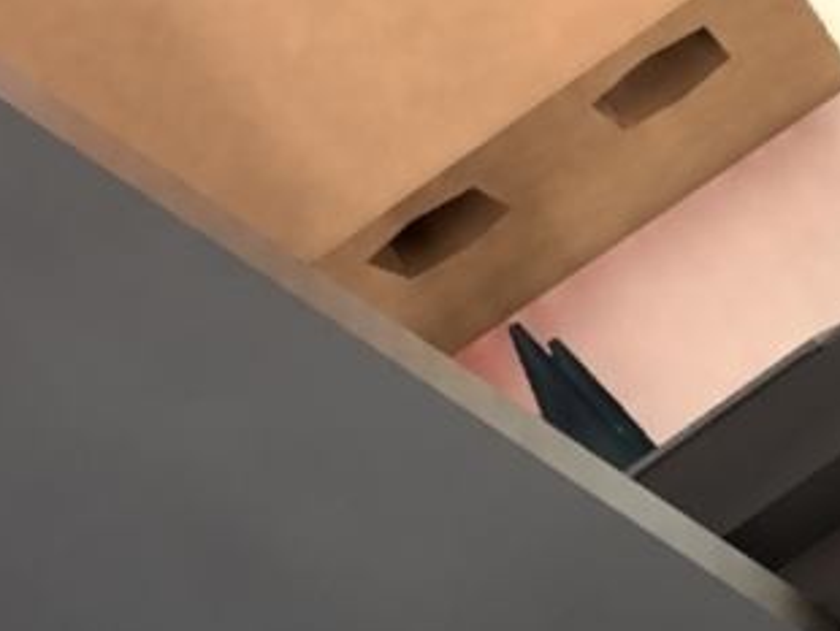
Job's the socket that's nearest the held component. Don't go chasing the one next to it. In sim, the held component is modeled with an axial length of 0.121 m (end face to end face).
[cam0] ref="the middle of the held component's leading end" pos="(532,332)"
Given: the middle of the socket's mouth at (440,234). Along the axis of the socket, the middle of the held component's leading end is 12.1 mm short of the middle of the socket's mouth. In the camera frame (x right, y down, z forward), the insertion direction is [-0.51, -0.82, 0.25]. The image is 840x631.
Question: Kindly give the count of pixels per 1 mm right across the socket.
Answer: 12.1
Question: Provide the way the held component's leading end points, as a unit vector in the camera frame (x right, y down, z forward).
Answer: [-0.53, -0.82, 0.24]
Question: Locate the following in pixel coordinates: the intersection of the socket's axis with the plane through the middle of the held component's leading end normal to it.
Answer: (512,355)
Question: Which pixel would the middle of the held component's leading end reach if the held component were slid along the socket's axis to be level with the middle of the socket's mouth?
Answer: (458,210)
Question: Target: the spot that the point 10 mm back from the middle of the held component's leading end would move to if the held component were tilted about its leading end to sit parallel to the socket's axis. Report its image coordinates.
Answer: (595,437)
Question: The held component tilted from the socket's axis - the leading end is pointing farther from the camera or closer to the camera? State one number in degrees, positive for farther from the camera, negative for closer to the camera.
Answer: -0.3
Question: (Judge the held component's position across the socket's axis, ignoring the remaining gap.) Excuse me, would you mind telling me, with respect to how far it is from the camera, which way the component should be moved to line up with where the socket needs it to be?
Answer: Farther from the camera
